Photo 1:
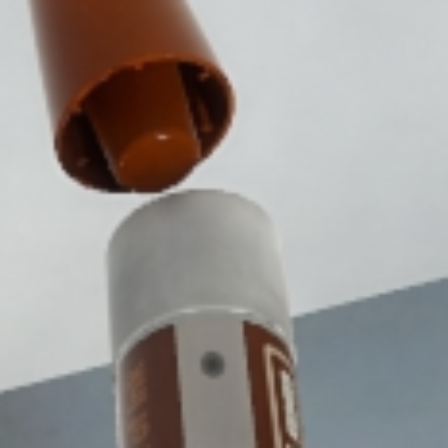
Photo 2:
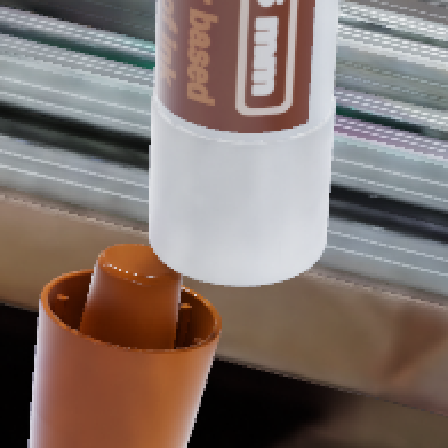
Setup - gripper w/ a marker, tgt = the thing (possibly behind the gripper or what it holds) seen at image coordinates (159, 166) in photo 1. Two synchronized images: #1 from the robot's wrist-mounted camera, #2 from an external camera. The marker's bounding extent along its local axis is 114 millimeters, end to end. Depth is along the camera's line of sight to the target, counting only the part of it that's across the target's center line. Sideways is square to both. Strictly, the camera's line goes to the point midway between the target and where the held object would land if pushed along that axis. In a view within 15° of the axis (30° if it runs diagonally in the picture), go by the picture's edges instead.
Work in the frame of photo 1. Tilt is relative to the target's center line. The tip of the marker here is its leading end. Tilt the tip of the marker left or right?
Left
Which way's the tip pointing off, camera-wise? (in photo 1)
Away from the camera.
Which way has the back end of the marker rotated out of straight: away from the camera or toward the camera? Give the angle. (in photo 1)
Toward the camera, 7°
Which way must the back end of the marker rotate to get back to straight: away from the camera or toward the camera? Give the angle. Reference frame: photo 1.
Away from the camera, 7°
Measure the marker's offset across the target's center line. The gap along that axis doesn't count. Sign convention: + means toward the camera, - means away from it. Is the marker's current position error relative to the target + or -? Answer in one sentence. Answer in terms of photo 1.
The error is -.
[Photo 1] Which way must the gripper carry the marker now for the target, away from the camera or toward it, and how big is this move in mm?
Toward the camera, 9.1 mm.
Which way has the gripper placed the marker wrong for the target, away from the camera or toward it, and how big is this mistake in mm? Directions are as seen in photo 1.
Away from the camera, 9.1 mm.
